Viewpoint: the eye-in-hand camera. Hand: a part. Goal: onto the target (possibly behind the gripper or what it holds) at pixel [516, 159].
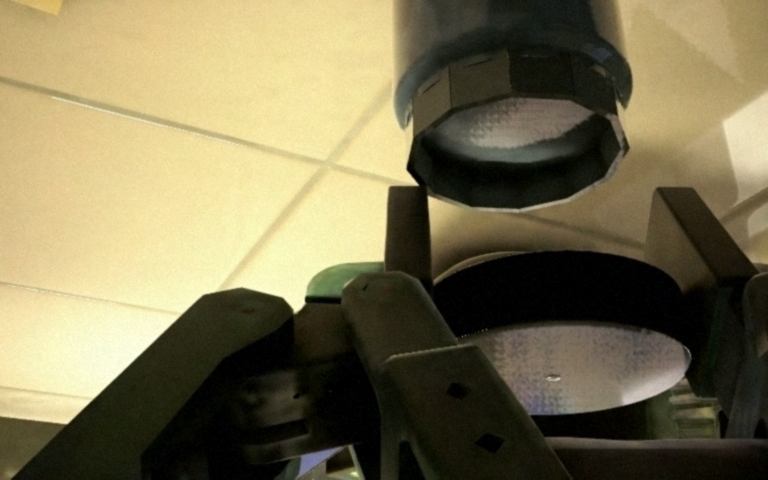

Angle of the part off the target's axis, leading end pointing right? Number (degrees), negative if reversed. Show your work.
Leading end at x=547, y=308
10 mm back along its center line: x=552, y=363
If it were straight, that would be at x=553, y=363
The difference has a component of 1.4 px left
At about 6.09 px/mm, that's 1.4 / 6.09 = 0.2 mm
Its back end leans asin(0.2 / 10) = 1° that way, so its leading end points right
Answer: 1
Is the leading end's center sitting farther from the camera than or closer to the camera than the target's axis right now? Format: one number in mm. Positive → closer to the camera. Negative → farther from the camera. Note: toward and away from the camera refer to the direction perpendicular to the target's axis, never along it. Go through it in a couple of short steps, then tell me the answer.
Leading end at x=547, y=308, target at x=516, y=159
Gap along the axis ≈ 23.7 mm
Pushed straight on, it lands at x=535, y=190
Its miss has a component of 33.2 px farther from the camera
Scale that way ≈ 2.91 px/mm
Offset = 33.2 / 2.91 = 11.4 mm
Answer: -11.4
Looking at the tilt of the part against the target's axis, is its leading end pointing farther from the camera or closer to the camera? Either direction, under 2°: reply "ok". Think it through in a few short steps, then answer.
Leading end at x=547, y=308
10 mm back along its center line: x=552, y=363
If it were straight, that would be at x=553, y=363
The difference has a component of 0.3 px closer to the camera
At about 2.01 px/mm, that's 0.3 / 2.01 = 0.1 mm
Its back end leans asin(0.1 / 10) = 1° that way, so its leading end points farther from the camera
Answer: ok
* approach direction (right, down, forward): [-0.01, -0.88, 0.47]
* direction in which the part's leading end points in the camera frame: [0.02, -0.88, 0.47]
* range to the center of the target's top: 15.7 cm
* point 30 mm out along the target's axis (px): x=531, y=318
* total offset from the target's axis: 11.7 mm
